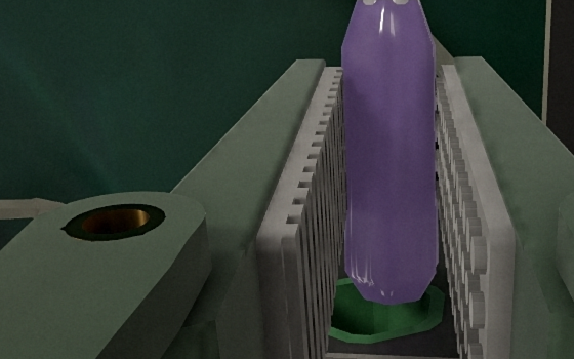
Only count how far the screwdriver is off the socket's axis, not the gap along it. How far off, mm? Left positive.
-3.7 mm

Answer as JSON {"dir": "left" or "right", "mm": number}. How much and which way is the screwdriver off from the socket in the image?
{"dir": "right", "mm": 3.7}

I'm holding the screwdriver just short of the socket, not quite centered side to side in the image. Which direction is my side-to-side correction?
Leftward.

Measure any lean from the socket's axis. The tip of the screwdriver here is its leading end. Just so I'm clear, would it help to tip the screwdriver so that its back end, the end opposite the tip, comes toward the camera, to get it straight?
Yes

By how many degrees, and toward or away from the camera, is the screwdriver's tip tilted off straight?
7 degrees, toward the camera.

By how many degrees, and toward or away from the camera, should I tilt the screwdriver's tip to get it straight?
7 degrees, away from the camera.

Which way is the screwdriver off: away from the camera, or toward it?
toward

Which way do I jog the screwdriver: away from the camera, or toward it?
away
